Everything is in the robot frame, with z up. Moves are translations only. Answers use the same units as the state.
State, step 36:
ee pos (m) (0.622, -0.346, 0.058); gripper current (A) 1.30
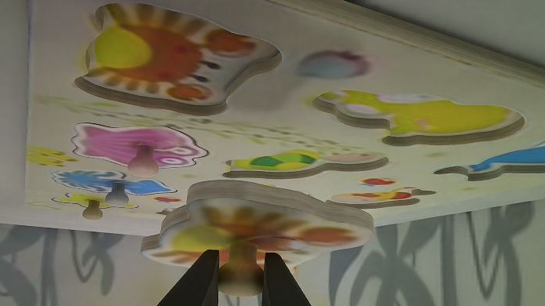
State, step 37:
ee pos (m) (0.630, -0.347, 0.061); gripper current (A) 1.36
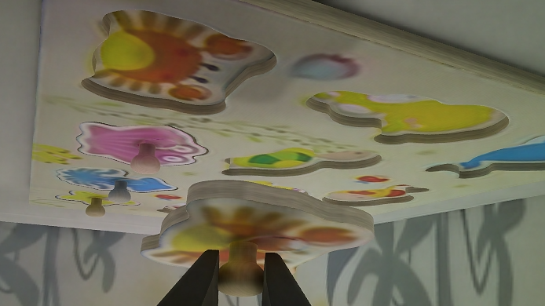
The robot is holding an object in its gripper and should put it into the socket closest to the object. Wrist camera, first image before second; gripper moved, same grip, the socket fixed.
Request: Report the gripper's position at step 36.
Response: (0.622, -0.346, 0.058)
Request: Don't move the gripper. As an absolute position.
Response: (0.630, -0.347, 0.061)
